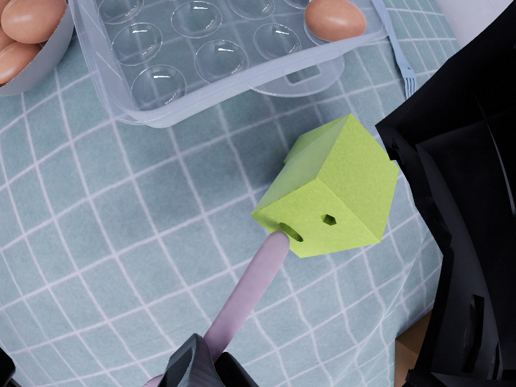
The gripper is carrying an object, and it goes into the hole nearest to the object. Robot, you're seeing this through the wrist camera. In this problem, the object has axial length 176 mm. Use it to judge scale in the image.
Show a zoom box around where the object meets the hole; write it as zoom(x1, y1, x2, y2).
zoom(210, 190, 330, 310)
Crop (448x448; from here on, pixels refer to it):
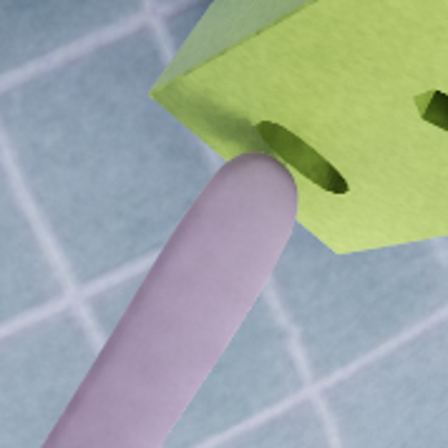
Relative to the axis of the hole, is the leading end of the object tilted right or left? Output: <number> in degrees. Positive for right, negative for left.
1
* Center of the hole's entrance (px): (303, 158)
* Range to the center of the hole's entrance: 14.8 cm
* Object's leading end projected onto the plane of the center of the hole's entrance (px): (285, 149)
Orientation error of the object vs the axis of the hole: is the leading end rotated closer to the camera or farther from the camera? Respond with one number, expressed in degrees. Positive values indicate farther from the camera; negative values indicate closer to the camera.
0
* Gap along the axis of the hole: 2.6 mm
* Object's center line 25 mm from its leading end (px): (196, 291)
